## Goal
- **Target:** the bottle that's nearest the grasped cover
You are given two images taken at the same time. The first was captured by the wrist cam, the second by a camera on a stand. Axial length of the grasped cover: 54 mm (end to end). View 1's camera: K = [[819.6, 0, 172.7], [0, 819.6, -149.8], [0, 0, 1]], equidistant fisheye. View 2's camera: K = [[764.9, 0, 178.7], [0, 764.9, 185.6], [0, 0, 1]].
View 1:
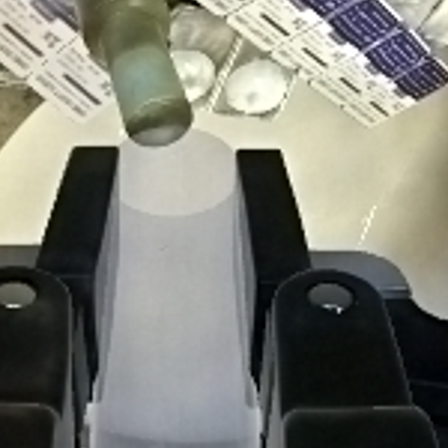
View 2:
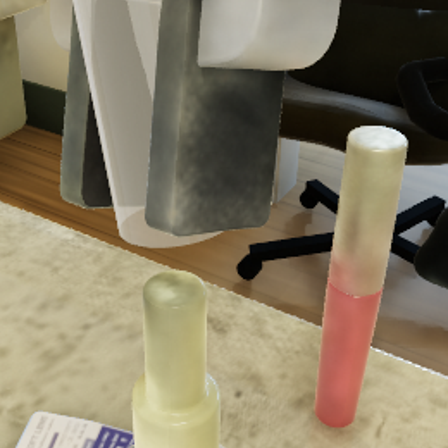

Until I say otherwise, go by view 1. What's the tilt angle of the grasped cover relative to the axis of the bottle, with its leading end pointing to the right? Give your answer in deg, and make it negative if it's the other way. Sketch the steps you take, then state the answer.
Leading end at (172, 173)
30 mm back along its center line: (173, 331)
If it were straight, that would be at (226, 326)
The difference has a component of 51.1 px to the left
At about 7.58 px/mm, that's 51.1 / 7.58 = 6.7 mm
Its back end leans asin(6.7 / 30) = 13° that way, so its leading end points to the right
Final answer: +13

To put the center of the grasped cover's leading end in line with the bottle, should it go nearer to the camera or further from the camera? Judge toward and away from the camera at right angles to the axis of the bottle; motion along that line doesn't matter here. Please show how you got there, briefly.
View 1: leading end at (172, 173), bottle at (161, 125)
View 2: leading end at (177, 221), bottle at (174, 287)
Let g be the gap along the axis, d the offset away from view 1's camera, and s the offset to the right in view 1
s ≈ -0.7 mm
In view 1 it looks 7.9 mm out along the axis: 0.7 g + 0.71 d = 7.9
In view 2 it looks 11.7 mm out along the axis: 0.78 g - 0.5 d - 0.37 s = 11.7
Solving: g = 13.4 mm, d = -2.0 mm
Final answer: further

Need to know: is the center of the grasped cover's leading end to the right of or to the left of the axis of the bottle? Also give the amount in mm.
0.7 mm left

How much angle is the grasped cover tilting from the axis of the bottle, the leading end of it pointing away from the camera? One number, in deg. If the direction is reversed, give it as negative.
+3

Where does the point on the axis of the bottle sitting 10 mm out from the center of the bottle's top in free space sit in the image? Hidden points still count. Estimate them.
(174, 166)

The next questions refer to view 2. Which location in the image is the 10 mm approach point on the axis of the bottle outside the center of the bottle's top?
(174, 243)

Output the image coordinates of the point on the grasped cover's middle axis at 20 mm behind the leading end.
(159, 114)

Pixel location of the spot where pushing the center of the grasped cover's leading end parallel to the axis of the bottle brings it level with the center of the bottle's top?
(177, 280)

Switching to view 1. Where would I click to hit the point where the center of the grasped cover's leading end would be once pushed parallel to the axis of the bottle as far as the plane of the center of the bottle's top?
(154, 119)

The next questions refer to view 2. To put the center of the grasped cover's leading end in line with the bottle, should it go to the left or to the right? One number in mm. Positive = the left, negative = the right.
+0.6

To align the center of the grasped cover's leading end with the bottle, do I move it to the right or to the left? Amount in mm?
0.6 mm left
